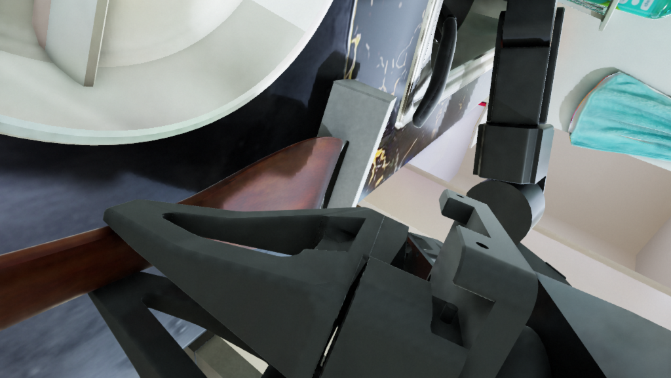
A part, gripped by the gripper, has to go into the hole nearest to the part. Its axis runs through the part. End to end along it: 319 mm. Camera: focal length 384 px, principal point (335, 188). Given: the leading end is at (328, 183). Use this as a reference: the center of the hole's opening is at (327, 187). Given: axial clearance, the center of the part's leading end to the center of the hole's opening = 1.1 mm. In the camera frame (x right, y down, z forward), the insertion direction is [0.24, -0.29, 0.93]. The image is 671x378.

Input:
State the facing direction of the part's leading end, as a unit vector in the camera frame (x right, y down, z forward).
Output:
[0.33, -0.14, 0.93]

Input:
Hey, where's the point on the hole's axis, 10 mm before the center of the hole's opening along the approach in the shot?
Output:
(324, 191)

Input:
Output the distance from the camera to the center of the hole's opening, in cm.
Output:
28.6 cm

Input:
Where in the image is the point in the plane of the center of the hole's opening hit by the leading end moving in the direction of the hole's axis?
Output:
(328, 183)

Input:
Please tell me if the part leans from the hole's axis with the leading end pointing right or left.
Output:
Right

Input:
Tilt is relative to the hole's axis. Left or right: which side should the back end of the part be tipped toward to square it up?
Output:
Right

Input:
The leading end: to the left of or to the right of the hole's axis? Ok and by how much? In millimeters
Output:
Right, 1 mm

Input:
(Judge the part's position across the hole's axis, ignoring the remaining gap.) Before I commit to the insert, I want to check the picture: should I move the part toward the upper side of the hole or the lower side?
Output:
Move it toward the lower side in the picture.

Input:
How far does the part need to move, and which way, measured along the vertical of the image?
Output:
3 mm toward the bottom

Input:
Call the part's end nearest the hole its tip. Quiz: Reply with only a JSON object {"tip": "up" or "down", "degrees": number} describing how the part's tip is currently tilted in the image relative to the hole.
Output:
{"tip": "down", "degrees": 8.7}

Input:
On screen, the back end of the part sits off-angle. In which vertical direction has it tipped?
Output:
Up
